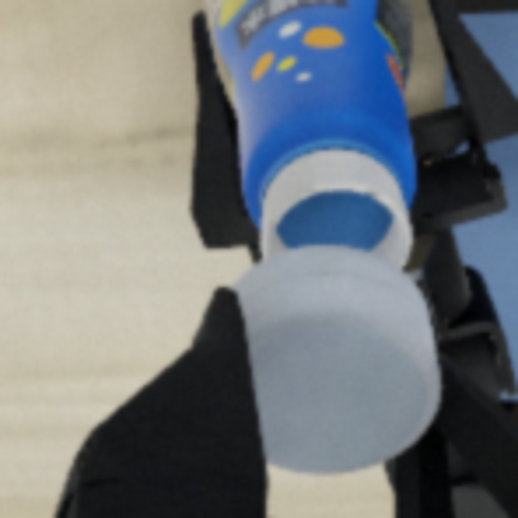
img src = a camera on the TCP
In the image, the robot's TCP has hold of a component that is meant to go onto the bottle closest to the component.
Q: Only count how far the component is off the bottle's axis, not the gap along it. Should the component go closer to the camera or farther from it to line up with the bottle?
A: Farther
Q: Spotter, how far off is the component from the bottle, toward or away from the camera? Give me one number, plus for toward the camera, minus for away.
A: +7 mm
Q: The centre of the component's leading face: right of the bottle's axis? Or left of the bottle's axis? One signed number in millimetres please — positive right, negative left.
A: -5
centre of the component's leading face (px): (323, 331)
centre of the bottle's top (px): (337, 246)
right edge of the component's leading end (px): (429, 320)
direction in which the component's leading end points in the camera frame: [-0.11, -0.50, 0.86]
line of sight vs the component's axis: 40°
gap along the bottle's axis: 39 mm
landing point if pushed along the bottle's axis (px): (313, 222)
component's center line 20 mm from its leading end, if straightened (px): (330, 401)
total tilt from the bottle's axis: 1°
